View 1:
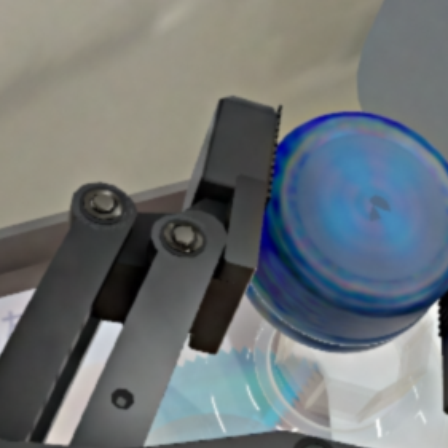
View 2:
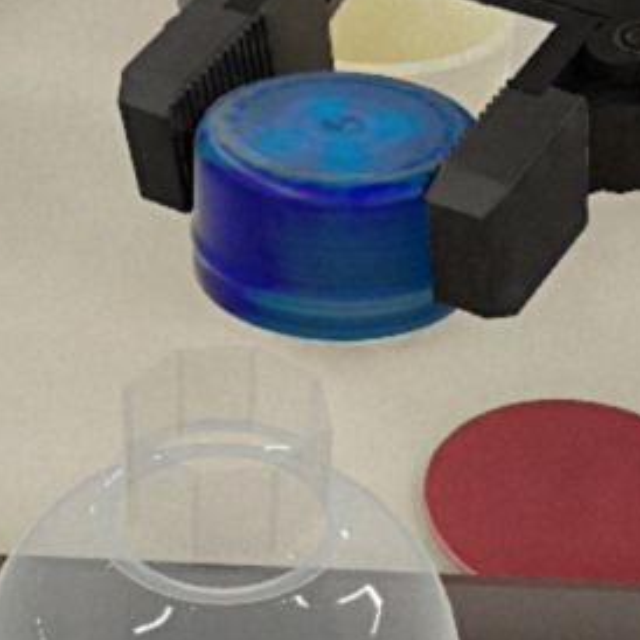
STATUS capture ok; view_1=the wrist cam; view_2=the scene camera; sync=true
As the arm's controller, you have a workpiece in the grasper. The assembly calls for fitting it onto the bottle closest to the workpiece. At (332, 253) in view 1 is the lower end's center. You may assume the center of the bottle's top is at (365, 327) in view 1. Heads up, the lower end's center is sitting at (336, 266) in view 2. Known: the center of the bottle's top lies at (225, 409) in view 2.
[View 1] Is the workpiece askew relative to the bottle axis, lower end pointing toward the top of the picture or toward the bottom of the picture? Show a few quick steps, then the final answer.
Lower end at (332, 253)
10 mm back along its center line: (355, 226)
If it were straight, that would be at (351, 222)
The difference has a component of 3.7 px toward the bottom of the picture
At about 6.18 px/mm, that's 3.7 / 6.18 = 0.6 mm
Its rear end leans asin(0.6 / 10) = 3° that way, so its lower end points toward the top of the picture
Answer: up

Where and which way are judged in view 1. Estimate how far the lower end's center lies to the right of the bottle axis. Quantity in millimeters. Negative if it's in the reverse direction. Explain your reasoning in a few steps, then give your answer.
Lower end at (332, 253), bottle at (365, 327)
Gap along the axis ≈ 25.3 mm
Pushed straight on, it lands at (292, 320)
Its miss has a component of 73.7 px to the left
Scale that way ≈ 5.69 px/mm
Offset = 73.7 / 5.69 = 13.0 mm
Answer: -13.0

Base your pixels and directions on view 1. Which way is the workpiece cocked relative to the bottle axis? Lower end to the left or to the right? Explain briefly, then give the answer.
Lower end at (332, 253)
10 mm back along its center line: (355, 226)
If it were straight, that would be at (351, 222)
The difference has a component of 3.9 px to the right
At about 6.89 px/mm, that's 3.9 / 6.89 = 0.6 mm
Its rear end leans asin(0.6 / 10) = 3° that way, so its lower end points to the left
Answer: left
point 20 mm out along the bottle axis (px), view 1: (403, 277)
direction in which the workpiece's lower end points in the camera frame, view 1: [-0.36, 0.42, 0.84]
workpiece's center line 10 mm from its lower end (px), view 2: (339, 185)
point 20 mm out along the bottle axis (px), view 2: (229, 272)
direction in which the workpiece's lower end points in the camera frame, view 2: [-0.04, 0.87, 0.49]
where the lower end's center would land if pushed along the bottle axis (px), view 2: (324, 442)

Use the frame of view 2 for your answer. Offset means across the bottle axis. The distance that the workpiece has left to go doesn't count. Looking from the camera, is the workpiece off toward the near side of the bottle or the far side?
Near side

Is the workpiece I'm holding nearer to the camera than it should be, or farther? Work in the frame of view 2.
It's nearer than it should be.
